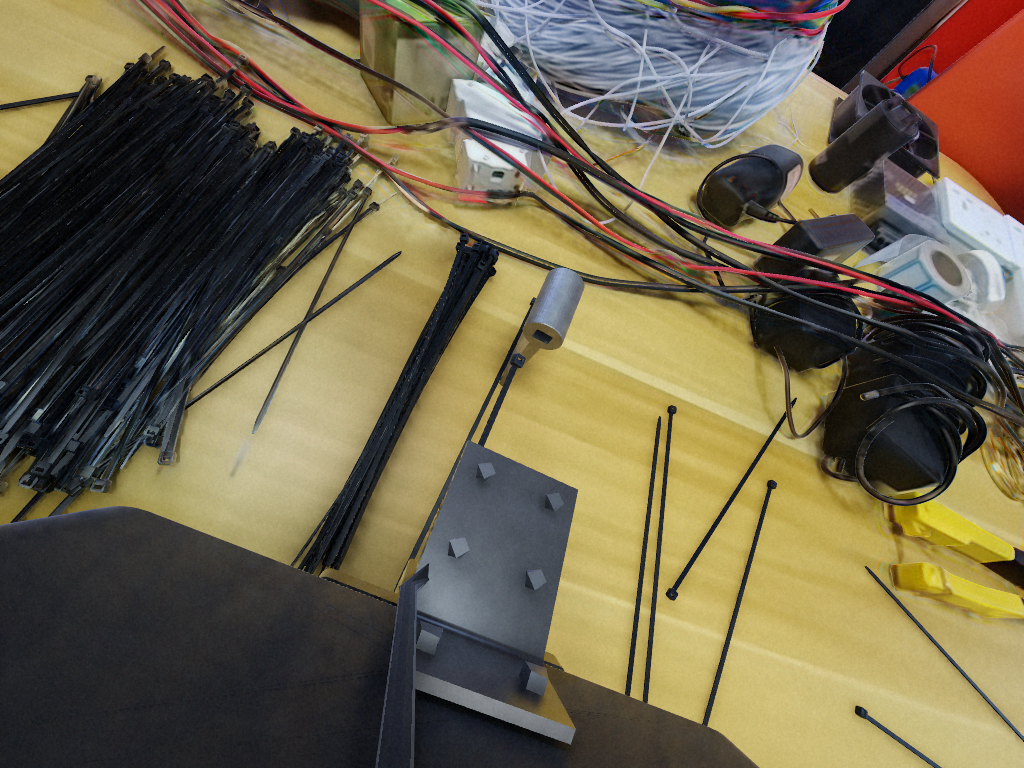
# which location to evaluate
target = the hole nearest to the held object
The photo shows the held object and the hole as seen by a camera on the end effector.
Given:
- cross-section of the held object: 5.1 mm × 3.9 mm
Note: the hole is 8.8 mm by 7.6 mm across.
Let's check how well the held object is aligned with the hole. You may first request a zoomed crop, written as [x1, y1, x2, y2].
[440, 270, 610, 440]
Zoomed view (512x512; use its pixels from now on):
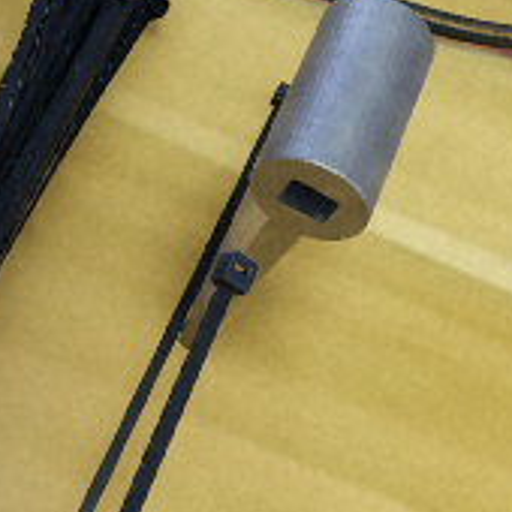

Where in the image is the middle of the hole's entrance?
[308, 201]

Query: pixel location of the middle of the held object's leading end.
[241, 257]

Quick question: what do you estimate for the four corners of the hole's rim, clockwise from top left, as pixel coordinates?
[293, 177], [341, 203], [322, 224], [276, 199]

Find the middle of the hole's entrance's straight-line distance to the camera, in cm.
20.8 cm

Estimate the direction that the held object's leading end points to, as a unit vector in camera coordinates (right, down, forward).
[0.37, -0.87, 0.32]

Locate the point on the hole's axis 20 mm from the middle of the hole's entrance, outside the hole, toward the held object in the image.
[265, 301]

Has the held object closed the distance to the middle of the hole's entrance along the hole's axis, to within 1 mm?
No

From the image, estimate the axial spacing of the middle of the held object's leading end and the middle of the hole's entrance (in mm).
20.6 mm

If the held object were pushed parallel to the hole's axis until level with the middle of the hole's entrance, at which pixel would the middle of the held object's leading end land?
[288, 152]

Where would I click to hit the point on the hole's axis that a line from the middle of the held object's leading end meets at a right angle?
[264, 304]

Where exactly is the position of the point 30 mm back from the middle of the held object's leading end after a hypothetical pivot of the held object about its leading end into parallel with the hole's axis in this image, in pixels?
[164, 431]

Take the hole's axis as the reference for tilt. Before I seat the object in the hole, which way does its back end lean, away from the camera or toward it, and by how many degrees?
Away from the camera, by 8 degrees.

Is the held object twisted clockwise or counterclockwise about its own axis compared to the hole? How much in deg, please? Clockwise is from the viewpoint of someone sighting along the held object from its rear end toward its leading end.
Unclear from this view: somewhere between 54° clockwise and 14° clockwise. A closer look or another angle would help.

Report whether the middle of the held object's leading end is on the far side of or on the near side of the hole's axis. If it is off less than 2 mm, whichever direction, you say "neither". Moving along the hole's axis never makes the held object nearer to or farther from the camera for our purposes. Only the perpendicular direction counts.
Near side

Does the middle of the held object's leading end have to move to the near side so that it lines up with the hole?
No

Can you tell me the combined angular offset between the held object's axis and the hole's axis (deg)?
8°

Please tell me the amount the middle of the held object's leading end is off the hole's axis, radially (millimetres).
11.8 mm
